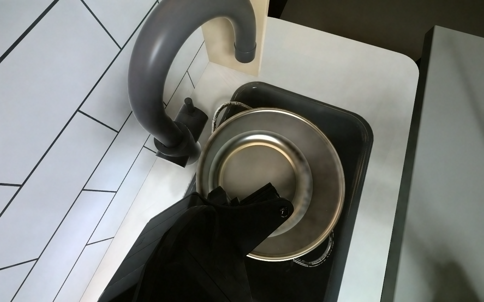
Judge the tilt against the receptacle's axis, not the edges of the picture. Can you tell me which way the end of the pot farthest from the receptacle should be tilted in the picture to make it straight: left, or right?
Left
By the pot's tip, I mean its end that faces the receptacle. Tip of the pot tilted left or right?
Left
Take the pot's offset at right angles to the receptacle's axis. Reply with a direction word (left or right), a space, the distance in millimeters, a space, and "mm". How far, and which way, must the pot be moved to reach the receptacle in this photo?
right 18.1 mm
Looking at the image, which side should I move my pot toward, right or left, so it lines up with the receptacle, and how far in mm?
Right, 18.1 mm
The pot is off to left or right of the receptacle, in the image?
Left
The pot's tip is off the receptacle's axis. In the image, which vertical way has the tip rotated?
Up
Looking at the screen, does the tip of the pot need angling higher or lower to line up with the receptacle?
Lower
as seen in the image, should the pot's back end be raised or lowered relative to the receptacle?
it should be raised.
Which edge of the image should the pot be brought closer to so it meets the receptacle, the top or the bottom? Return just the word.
bottom
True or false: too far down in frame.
False
